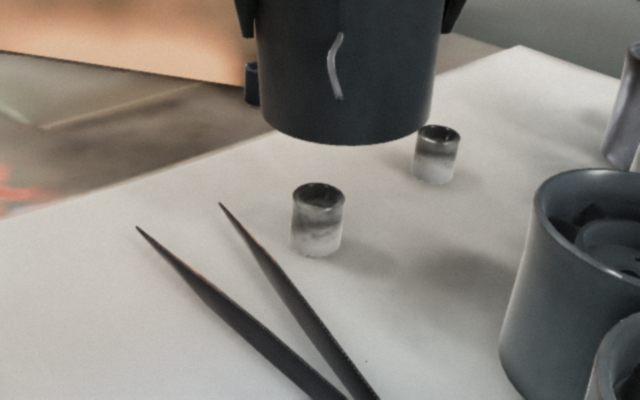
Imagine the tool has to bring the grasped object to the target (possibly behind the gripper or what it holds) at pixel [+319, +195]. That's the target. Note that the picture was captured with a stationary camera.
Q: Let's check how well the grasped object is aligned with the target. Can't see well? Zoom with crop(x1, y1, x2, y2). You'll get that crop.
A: crop(190, 0, 500, 310)
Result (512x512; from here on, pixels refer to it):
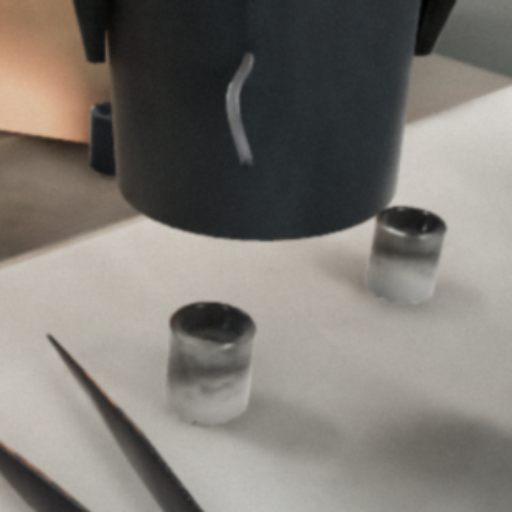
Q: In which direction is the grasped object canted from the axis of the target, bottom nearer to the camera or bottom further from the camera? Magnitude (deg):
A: Further, 1 degree
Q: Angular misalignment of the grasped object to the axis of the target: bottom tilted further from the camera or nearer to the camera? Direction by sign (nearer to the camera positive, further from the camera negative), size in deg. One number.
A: -1
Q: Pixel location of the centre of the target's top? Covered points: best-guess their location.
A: (213, 322)
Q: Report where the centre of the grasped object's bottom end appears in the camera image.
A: (256, 178)
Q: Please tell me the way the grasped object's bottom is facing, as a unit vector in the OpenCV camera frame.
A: [-0.01, 0.85, 0.53]
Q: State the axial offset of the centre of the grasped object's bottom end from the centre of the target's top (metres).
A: 0.0322 m
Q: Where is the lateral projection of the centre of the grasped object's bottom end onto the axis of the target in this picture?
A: (227, 175)
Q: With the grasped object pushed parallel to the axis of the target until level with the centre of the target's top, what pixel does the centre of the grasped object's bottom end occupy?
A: (239, 324)
